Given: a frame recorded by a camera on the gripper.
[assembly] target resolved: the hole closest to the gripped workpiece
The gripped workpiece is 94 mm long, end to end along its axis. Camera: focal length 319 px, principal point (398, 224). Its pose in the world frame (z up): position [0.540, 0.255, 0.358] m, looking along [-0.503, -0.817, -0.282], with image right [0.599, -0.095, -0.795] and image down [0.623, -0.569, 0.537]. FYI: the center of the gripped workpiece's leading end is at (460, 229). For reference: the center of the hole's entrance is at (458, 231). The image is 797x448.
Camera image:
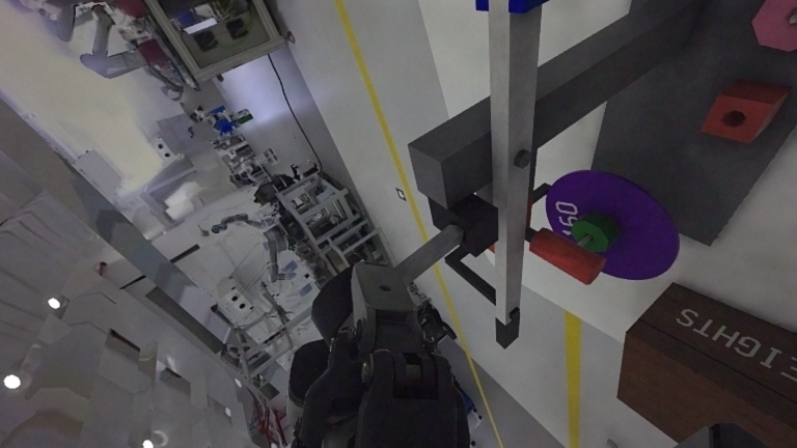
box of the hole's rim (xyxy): [450, 219, 465, 243]
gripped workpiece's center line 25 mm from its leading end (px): (428, 255)
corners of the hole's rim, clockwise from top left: (450, 219), (464, 229), (465, 243), (452, 232)
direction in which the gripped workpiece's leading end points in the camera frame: [0.78, -0.56, 0.29]
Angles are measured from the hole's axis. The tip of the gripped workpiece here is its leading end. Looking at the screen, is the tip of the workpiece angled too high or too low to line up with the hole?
Too high
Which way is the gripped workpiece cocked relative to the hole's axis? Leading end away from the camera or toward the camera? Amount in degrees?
away, 0.5°
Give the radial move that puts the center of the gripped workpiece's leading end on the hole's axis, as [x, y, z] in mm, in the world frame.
[-3.9, -8.5, 0.0]
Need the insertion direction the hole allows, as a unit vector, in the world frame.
[0.00, 0.00, -1.00]
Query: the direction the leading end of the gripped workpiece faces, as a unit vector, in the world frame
[-0.03, 0.01, -1.00]
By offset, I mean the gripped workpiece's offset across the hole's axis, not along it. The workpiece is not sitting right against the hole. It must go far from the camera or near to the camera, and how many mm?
Far from the camera, by 9.4 mm.
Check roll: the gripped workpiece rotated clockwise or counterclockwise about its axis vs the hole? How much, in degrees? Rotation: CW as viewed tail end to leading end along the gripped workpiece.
Unclear from this view: somewhere between 24.0° clockwise and 7.0° counterclockwise. I'd look again from closer, or from another side.
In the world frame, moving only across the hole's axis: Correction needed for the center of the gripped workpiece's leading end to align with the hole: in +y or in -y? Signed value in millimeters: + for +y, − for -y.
-8.5
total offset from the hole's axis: 9.4 mm
